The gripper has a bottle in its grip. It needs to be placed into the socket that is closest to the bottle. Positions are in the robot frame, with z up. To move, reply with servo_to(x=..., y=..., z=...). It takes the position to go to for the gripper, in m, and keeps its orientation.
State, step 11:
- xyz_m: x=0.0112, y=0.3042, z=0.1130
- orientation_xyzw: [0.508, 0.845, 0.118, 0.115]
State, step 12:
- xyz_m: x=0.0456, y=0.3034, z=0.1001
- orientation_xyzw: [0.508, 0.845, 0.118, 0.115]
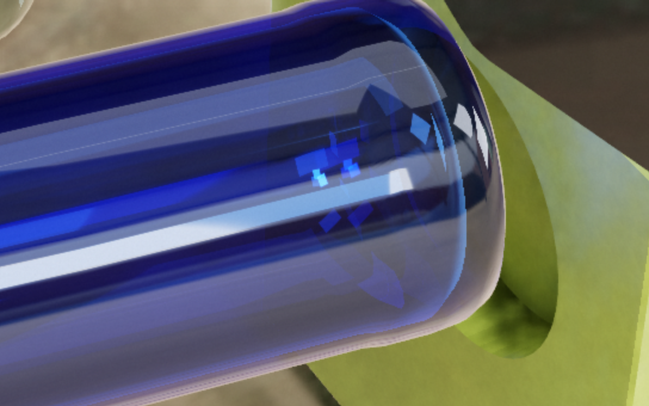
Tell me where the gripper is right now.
x=0.0456, y=0.3034, z=0.1001
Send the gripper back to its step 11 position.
servo_to(x=0.0112, y=0.3042, z=0.1130)
